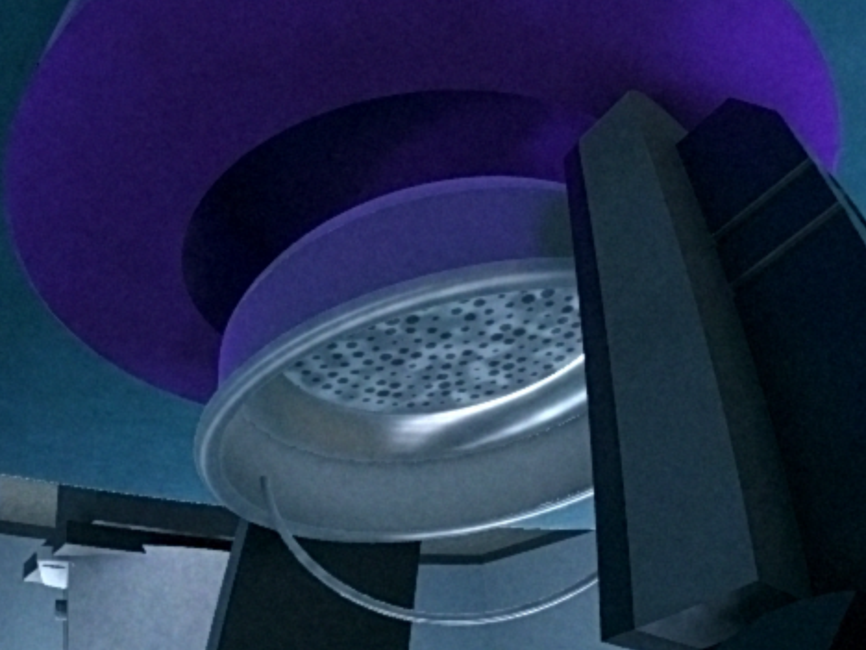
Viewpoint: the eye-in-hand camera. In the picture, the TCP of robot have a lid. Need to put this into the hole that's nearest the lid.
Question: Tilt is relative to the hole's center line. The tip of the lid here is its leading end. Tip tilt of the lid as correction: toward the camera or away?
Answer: As correction, the tip should be tilted 5° toward the camera.
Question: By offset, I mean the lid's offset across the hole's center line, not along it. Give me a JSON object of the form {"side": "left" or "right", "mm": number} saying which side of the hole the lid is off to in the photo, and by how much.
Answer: {"side": "right", "mm": 1}
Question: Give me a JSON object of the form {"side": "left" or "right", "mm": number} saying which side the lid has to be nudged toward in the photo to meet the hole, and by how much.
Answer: {"side": "left", "mm": 1}
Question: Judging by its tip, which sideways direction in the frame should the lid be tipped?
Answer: Right
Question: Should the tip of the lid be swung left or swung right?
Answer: It should be swung right.
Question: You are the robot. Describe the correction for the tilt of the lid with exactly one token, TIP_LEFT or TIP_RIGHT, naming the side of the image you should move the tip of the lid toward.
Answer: TIP_RIGHT
